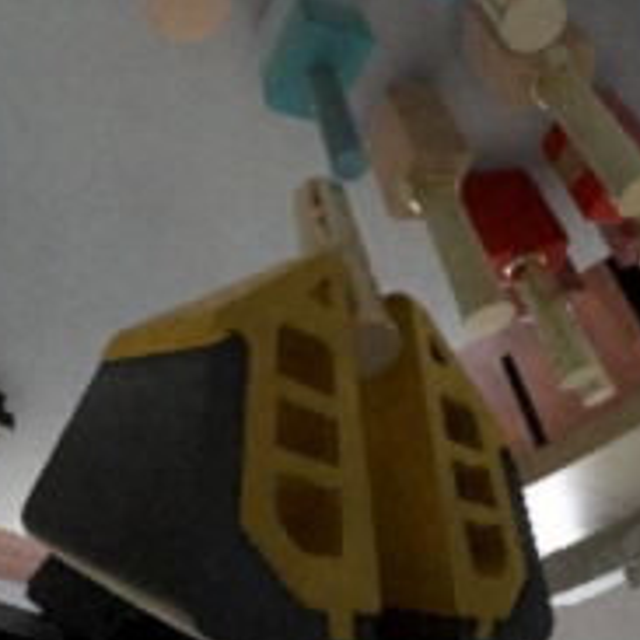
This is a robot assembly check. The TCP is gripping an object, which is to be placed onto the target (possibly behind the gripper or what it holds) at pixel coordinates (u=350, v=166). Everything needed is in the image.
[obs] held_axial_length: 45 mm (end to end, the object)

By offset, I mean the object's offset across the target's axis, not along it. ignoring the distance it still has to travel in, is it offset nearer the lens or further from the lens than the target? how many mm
further from the lens, 2.0 mm
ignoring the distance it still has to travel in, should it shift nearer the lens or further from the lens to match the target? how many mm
nearer the lens, 2.0 mm
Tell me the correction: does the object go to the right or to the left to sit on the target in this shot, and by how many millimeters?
To the right, 8.8 millimeters
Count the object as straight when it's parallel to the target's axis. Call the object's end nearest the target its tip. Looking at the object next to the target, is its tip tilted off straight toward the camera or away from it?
Its tip is tilted off away from the camera.
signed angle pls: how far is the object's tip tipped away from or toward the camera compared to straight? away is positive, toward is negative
+8.3°
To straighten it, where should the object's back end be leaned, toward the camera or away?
It should be leaned away from the camera.
